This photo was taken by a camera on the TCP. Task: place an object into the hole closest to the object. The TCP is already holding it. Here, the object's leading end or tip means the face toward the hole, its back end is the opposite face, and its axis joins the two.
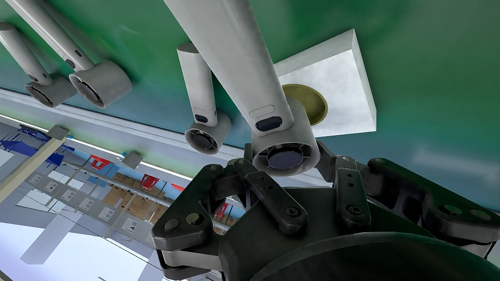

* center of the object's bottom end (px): x=277, y=117
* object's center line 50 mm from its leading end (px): x=285, y=158
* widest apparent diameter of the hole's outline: 57 px
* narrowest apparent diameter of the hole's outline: 39 px
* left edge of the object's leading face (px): x=251, y=116
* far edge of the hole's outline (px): x=289, y=124
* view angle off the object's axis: 46°
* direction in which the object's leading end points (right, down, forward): [-0.03, -0.79, 0.61]
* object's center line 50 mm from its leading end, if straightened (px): x=263, y=158
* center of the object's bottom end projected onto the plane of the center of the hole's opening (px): x=281, y=106
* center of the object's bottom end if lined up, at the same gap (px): x=292, y=118

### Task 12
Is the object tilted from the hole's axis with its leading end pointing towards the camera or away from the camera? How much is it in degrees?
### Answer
away, 7°

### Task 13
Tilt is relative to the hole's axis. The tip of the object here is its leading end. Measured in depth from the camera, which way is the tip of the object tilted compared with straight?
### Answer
Away from the camera

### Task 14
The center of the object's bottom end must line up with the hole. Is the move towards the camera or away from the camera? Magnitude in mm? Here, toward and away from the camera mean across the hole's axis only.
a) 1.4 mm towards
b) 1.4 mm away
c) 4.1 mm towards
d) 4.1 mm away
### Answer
c

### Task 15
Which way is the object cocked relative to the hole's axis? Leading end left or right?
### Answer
left

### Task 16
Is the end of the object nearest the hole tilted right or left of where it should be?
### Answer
left
